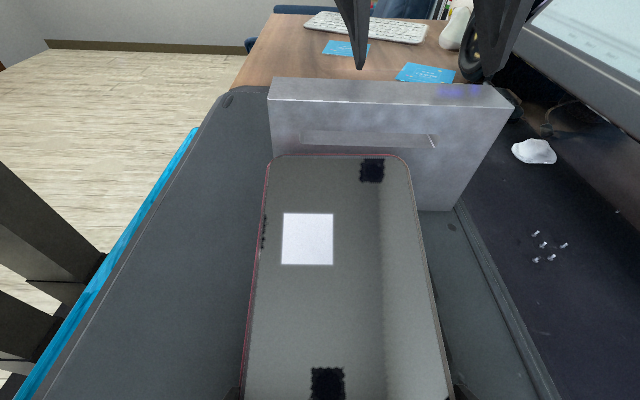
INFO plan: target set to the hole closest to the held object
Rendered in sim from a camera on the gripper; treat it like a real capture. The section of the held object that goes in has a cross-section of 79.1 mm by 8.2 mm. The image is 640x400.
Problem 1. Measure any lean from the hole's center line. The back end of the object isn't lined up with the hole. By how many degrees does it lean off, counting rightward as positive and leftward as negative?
-2°
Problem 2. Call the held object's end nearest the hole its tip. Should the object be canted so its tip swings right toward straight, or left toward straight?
Left
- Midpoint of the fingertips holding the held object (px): (347, 396)
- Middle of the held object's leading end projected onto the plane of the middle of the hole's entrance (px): (336, 150)
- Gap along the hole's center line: 5.8 mm
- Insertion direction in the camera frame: [0.00, -0.73, 0.69]
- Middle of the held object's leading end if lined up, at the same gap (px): (371, 145)
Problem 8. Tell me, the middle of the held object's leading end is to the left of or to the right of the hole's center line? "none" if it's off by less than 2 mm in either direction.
Left
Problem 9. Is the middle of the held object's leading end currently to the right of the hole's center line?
No
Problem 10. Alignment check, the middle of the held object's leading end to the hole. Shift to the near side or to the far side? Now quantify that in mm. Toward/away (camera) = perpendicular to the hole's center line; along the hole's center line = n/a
Near side, 3.0 mm
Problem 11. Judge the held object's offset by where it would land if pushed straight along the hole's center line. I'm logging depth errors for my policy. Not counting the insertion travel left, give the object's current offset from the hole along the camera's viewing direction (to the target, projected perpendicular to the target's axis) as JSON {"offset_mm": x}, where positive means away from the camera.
{"offset_mm": 3.0}
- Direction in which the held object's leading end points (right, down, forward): [-0.02, -0.88, 0.47]
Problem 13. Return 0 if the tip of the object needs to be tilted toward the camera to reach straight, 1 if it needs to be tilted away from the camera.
1
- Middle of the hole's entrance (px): (369, 139)
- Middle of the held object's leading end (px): (337, 156)
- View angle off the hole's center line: 35 deg
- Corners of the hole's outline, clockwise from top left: (299, 129), (442, 134), (435, 148), (299, 144)
